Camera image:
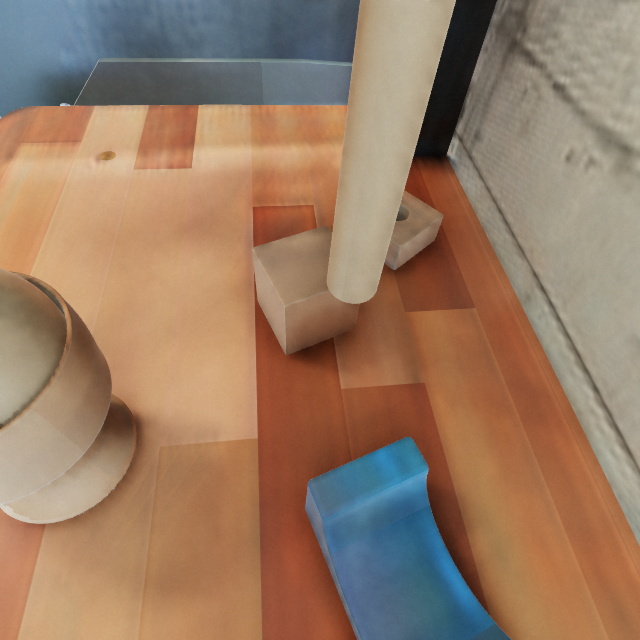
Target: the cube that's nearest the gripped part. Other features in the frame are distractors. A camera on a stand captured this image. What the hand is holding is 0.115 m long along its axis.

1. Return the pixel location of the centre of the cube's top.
x=307, y=262
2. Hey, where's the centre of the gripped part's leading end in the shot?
x=351, y=284
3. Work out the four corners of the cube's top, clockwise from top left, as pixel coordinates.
x=250, y=246, x=327, y=223, x=366, y=277, x=284, y=306
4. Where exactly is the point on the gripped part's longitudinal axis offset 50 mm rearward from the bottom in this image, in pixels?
x=386, y=128
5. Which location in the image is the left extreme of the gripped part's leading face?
x=326, y=281
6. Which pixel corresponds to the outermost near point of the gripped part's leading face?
x=350, y=304
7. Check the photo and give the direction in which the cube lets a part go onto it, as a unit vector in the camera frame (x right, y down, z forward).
[-0.05, 0.58, 0.81]
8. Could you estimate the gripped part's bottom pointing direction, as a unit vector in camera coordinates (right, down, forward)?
[-0.08, 0.58, 0.81]
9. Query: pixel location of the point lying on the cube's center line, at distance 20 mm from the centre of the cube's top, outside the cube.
x=309, y=215
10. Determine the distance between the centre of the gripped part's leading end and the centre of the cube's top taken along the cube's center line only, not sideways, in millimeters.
7 mm
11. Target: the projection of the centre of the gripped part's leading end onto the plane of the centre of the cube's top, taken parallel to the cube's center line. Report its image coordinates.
x=349, y=298
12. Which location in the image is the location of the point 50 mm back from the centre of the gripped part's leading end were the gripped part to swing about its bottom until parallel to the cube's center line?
x=378, y=126
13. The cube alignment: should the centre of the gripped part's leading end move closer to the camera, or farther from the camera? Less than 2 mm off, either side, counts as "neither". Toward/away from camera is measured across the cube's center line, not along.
farther
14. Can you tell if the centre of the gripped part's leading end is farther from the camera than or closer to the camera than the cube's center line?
closer
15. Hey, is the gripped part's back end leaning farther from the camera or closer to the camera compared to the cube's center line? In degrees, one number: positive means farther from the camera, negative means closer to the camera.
0
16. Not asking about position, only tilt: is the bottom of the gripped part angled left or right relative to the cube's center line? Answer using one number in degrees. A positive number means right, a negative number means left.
-2
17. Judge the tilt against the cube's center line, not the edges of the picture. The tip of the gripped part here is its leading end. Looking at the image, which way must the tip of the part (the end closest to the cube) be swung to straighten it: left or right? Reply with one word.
right
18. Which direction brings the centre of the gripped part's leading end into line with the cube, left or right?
left
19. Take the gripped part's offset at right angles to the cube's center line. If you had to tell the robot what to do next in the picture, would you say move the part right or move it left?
I'd say move it left.
